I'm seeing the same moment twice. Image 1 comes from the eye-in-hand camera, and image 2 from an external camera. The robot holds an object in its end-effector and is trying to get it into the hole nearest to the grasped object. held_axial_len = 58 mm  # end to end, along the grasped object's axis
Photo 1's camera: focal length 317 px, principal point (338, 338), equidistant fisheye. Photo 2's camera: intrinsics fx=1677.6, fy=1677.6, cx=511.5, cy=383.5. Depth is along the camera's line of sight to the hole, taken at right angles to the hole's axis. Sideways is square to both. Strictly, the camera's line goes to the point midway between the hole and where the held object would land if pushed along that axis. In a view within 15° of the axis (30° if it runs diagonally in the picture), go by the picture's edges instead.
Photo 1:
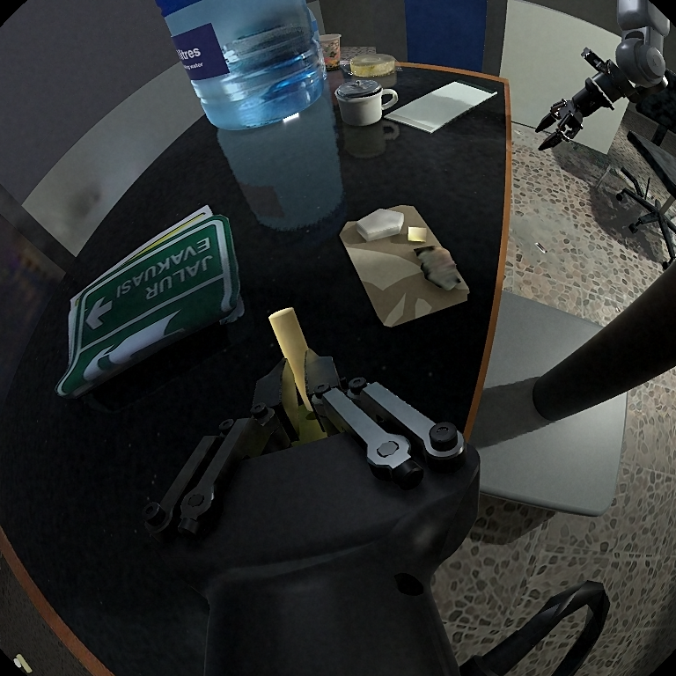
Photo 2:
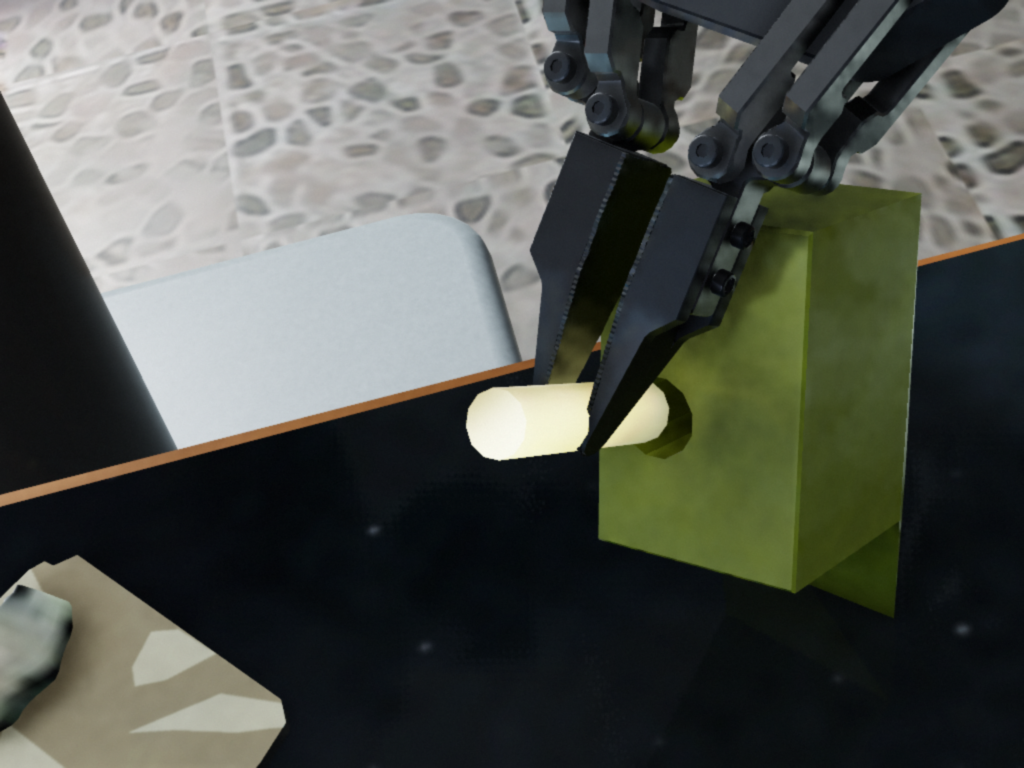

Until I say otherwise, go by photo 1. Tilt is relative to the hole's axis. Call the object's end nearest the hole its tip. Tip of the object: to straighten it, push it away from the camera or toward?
Toward

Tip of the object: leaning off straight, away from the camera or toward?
Away

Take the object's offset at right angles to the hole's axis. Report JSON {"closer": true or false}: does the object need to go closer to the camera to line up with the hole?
{"closer": false}

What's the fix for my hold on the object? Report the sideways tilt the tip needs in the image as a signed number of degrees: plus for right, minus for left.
-1.6°
